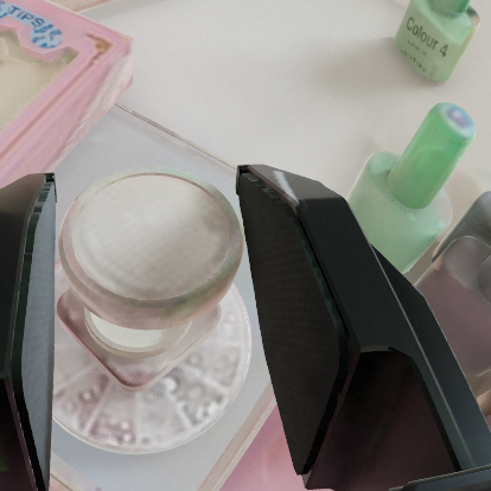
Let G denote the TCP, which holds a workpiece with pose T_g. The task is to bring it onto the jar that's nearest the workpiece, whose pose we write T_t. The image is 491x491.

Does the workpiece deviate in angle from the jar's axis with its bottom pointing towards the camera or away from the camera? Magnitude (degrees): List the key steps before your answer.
If it were straight, the workpiece would be seen about 27° from end-on
It's seen about 32° from end-on
Its tail end leans 32 - 27 = 5° away from the camera, so its bottom points towards the camera
Final answer: Towards, 5°
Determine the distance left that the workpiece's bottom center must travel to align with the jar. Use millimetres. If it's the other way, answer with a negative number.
1.5
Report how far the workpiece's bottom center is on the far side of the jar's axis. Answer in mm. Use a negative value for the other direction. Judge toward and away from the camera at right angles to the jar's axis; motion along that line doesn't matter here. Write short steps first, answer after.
Bottom at (151, 253), jar at (139, 301)
Gap along the axis ≈ 36.2 mm
Pushed straight on, it lands at (143, 325)
Its miss has a component of 24.1 px towards the camera
Scale that way ≈ 4.06 px/mm
Offset = 24.1 / 4.06 = 5.9 mm
Final answer: -5.9
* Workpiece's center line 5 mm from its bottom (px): (152, 237)
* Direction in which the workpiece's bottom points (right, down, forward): [-0.01, 0.63, 0.77]
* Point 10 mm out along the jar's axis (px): (140, 283)
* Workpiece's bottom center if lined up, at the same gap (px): (145, 223)
